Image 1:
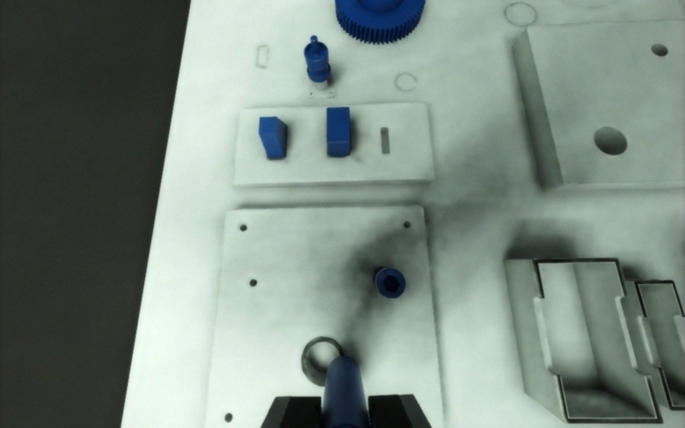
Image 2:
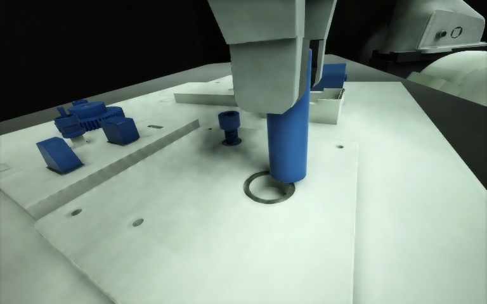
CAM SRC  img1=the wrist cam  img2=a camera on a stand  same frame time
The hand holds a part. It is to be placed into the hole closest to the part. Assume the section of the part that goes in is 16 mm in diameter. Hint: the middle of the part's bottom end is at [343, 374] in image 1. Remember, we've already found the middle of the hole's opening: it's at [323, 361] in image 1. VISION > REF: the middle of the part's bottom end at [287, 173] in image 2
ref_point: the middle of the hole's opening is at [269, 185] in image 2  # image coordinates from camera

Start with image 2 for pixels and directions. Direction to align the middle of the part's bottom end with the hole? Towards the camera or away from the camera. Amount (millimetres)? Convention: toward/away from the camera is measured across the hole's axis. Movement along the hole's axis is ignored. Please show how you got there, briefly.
Image 2: leading end at [287, 173], hole at [269, 185]
Image 1: leading end at [343, 374], hole at [323, 361]
Let g be the gap along the axis, d the offset away from image 2's camera, and s the offset to the right in image 2
s ≈ 8.1 mm
In image 2 it looks 5.5 mm out along the axis: 0.77 g + 0.64 d - 0.04 s = 5.5
In image 1 it looks 2.6 mm out along the axis: 0.39 g - 0.52 d + 0.76 s = 2.6
Solving: g = 1.2 mm, d = 7.7 mm
So: towards, 7.7 mm

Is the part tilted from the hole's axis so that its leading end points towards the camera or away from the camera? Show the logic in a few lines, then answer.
If it were straight, the part would be seen about 54° from end-on
It's seen about 56° from end-on
Its rear end leans 56 - 54 = 2° away from the camera, so its leading end points towards the camera
So: towards

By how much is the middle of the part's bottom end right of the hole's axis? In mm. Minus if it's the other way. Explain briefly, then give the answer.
Leading end at [287, 173], hole at [269, 185]
Gap along the axis ≈ 1.2 mm
Pushed straight in, it lands at [287, 175]
Its miss has a component of 18.6 px right
Scale that way ≈ 2.31 px/mm
Offset = 18.6 / 2.31 = 8.1 mm
So: +8.1
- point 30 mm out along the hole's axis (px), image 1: [313, 399]
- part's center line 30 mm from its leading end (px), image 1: [344, 415]
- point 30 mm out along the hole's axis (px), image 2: [267, 118]
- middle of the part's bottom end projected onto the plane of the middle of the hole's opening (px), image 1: [343, 372]

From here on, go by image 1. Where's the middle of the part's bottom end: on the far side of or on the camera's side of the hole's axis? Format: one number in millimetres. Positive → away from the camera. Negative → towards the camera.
+3.4
